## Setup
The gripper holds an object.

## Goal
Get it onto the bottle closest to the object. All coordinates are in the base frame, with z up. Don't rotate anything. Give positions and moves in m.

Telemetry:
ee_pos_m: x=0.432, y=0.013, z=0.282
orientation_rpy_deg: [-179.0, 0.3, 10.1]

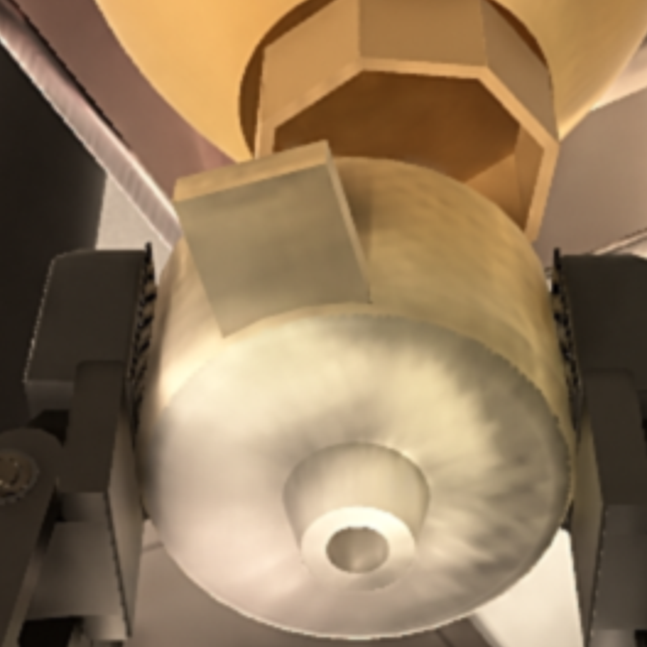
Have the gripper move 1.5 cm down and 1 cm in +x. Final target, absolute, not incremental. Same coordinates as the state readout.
x=0.442, y=0.013, z=0.267

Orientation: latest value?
[-179.0, 0.3, 10.1]

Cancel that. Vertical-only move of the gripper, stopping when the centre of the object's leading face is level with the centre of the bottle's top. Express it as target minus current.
x=0.000, y=0.000, z=-0.018
